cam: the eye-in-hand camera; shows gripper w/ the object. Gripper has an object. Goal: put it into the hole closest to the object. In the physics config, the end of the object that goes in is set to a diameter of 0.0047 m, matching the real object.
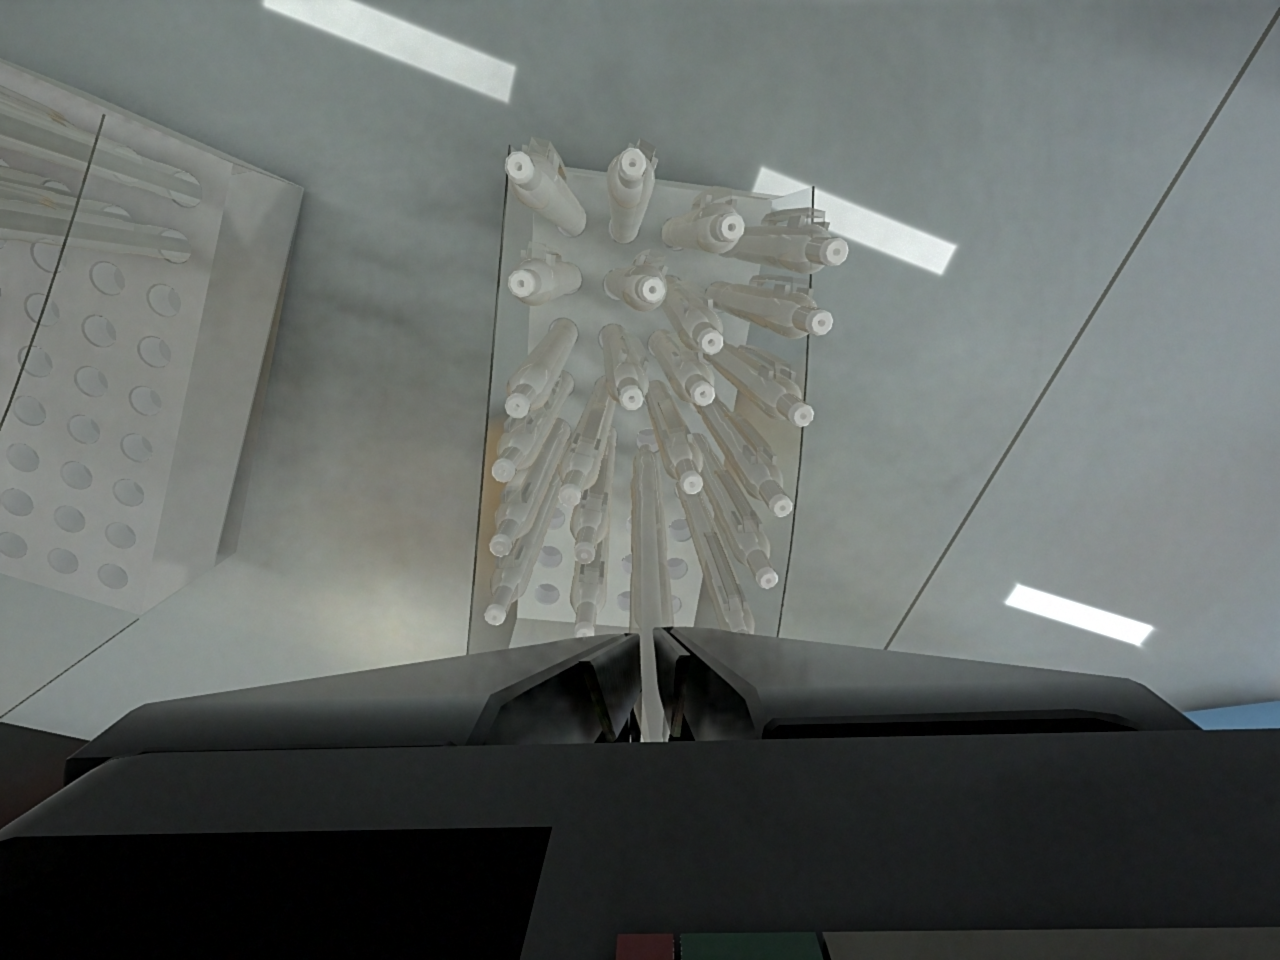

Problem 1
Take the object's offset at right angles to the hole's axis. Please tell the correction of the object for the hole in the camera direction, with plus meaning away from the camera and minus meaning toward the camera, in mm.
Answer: -1.7 mm
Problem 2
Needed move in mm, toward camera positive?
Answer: 1.7 mm
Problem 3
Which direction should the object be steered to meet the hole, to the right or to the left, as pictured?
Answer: It should be steered to the right.
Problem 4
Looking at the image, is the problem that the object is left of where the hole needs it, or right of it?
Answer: It's left of it.
